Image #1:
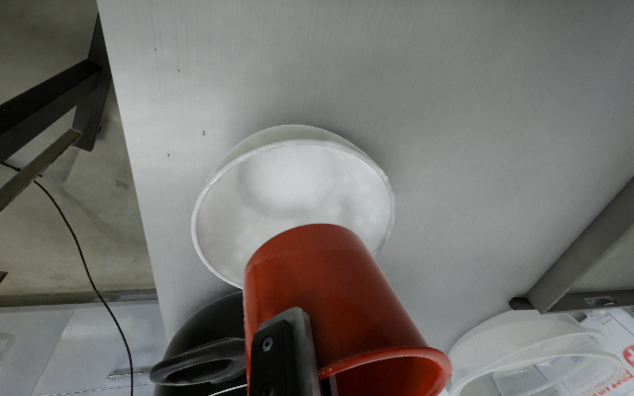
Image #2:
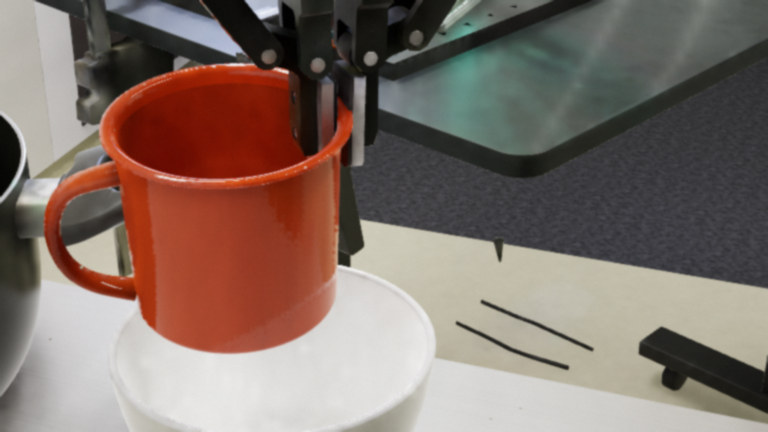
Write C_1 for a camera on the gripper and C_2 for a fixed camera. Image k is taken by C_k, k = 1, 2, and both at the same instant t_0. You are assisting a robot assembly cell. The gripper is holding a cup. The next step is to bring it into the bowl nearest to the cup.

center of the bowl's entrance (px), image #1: [299, 233]
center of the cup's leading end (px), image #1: [306, 270]
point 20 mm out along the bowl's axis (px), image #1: [304, 256]
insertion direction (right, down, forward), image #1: [-0.18, -0.59, 0.78]
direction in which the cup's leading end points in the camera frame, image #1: [-0.27, -0.56, 0.79]
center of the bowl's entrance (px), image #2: [273, 338]
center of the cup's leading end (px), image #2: [237, 295]
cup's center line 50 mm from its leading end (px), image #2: [231, 188]
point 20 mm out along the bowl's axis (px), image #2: [271, 296]
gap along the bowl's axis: 0.0197 m
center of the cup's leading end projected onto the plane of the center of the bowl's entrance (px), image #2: [240, 337]
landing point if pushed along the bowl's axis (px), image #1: [302, 247]
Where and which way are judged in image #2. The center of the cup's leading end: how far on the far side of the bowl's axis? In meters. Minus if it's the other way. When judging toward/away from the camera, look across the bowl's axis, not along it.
0.0025
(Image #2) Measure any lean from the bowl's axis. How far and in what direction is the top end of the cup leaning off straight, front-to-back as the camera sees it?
5° toward the camera
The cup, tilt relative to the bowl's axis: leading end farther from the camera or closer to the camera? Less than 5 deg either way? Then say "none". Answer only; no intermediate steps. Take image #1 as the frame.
none
